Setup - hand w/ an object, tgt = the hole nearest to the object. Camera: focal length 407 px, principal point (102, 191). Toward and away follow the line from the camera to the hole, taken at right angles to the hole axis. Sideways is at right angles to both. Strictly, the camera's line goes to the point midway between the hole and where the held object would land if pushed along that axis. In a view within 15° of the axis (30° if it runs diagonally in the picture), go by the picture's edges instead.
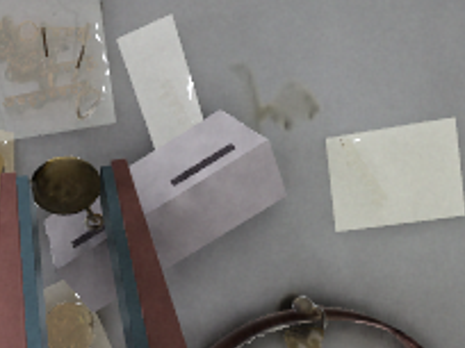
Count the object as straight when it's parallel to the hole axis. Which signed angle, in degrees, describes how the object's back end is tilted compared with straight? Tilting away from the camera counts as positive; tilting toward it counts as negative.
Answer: -5°
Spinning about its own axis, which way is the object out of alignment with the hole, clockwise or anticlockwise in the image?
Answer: It's out clockwise.
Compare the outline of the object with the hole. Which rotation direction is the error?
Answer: Clockwise
